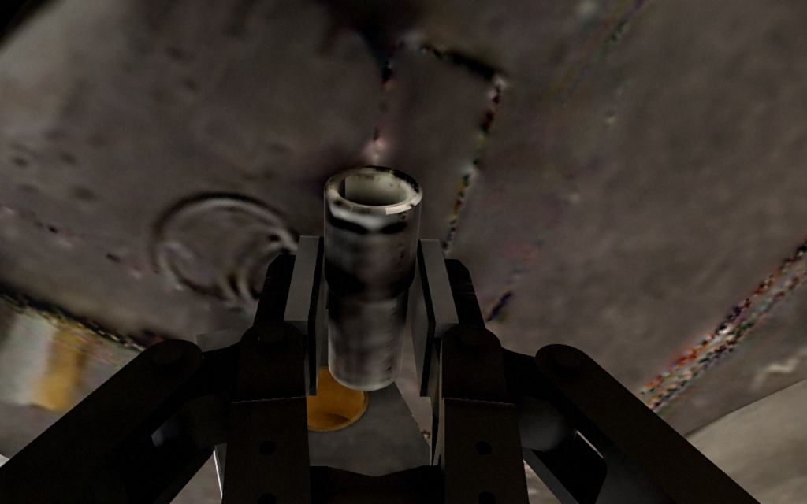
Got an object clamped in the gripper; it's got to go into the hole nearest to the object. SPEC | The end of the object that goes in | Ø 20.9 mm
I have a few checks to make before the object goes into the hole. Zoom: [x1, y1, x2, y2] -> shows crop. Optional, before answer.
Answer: [200, 84, 620, 504]
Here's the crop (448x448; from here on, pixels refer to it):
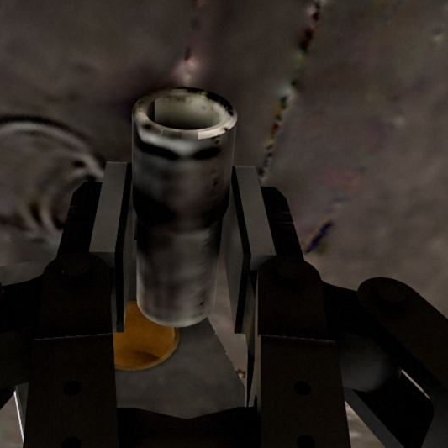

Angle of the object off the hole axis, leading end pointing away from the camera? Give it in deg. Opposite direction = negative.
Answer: 1.5

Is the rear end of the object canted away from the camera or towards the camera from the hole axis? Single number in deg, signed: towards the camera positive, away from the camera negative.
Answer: 1.5

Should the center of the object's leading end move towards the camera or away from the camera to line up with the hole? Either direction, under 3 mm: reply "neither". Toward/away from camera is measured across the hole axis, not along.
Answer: towards

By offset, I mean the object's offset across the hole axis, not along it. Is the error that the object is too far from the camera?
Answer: Yes

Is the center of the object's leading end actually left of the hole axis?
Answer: no

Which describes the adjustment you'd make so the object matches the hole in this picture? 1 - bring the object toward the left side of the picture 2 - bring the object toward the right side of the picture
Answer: 1
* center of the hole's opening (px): [133, 333]
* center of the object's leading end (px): [175, 300]
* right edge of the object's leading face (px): [214, 301]
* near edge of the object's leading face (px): [176, 330]
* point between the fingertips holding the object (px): [179, 210]
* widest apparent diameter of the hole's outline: 83 px
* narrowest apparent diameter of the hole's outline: 61 px
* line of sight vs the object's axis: 44.7 degrees
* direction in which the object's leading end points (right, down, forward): [-0.07, 0.82, 0.56]

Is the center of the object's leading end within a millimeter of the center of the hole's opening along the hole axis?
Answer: no
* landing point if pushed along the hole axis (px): [174, 321]
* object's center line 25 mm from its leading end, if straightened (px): [179, 227]
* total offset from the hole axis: 12.0 mm
